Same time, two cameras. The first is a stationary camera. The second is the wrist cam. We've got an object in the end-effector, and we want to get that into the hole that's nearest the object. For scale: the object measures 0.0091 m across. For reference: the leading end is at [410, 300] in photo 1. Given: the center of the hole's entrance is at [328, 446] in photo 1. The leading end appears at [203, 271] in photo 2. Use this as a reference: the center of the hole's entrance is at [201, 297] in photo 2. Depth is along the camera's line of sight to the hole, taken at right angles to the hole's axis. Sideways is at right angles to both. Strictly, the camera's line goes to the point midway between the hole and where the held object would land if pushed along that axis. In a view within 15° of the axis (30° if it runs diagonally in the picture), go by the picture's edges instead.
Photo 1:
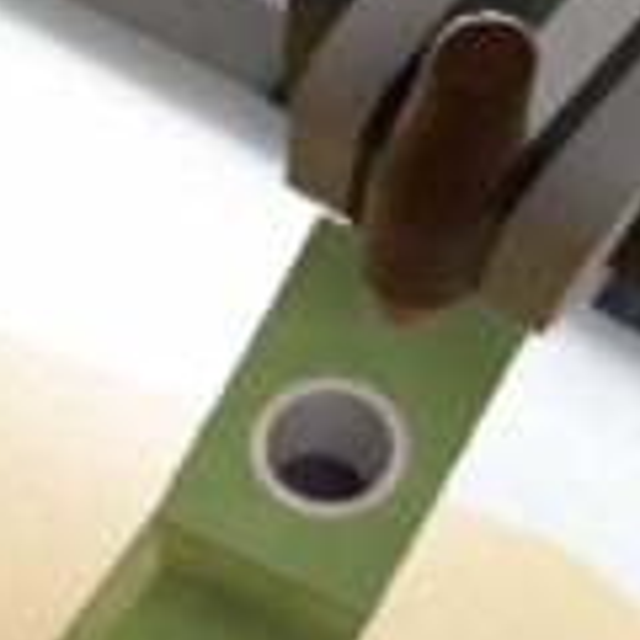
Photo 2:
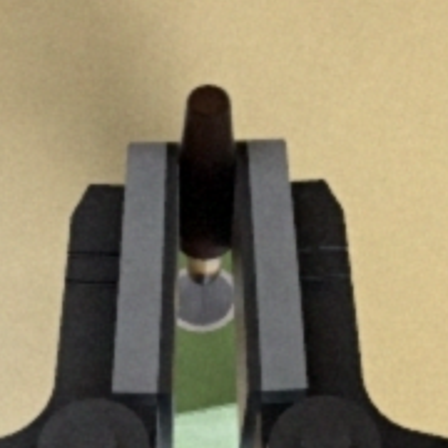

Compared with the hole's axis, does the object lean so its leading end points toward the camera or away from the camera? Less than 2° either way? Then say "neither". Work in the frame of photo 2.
neither

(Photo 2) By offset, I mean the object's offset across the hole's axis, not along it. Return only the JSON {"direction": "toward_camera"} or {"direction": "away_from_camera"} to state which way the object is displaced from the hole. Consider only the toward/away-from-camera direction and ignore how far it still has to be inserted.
{"direction": "toward_camera"}

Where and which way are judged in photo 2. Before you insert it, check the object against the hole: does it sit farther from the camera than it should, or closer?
Closer

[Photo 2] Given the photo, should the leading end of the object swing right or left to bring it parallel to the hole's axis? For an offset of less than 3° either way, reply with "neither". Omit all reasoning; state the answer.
neither
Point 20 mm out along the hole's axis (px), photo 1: [342, 388]
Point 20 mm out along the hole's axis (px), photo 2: [203, 241]
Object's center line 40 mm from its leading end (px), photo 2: [208, 114]
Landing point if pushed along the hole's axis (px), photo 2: [201, 336]
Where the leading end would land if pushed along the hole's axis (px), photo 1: [383, 383]

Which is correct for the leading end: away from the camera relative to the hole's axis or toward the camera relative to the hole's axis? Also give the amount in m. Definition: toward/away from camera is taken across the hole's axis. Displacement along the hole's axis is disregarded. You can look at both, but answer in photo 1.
Away, 0.0072 m

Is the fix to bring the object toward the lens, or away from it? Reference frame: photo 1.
Toward the lens, 7.2 mm.
